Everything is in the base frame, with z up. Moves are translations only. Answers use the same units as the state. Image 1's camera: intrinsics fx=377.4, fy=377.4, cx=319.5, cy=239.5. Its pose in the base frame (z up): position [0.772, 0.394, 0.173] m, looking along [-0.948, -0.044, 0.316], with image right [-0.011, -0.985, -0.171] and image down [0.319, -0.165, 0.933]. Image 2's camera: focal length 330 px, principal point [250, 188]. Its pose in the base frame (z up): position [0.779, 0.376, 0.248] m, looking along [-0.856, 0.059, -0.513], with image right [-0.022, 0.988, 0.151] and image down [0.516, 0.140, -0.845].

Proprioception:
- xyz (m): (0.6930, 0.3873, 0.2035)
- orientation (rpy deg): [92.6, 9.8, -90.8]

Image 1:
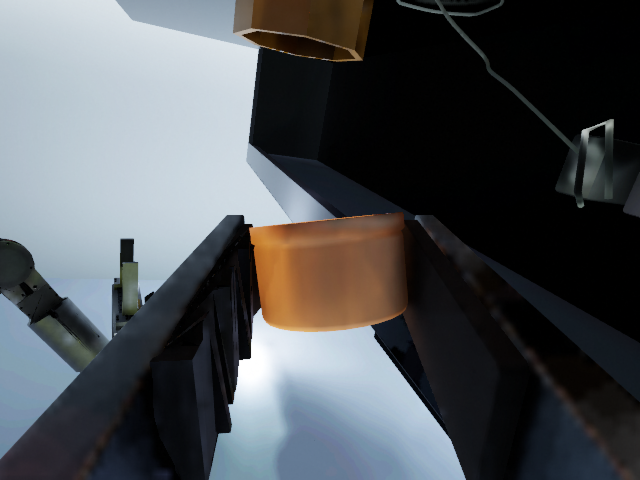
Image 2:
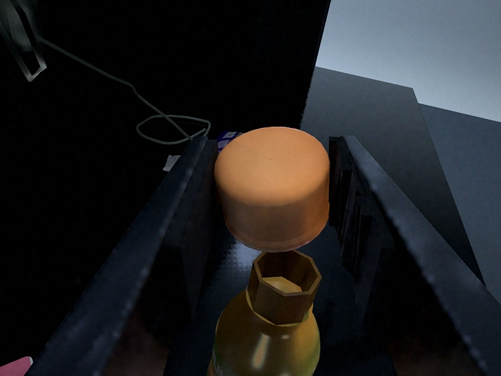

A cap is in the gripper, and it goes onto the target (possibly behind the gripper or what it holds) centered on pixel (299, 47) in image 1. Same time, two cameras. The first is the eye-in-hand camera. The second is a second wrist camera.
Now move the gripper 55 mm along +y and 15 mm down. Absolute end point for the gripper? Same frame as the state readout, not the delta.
(0.6930, 0.4423, 0.1885)
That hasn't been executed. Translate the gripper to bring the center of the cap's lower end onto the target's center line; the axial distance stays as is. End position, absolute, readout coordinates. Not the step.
(0.6851, 0.3981, 0.2035)
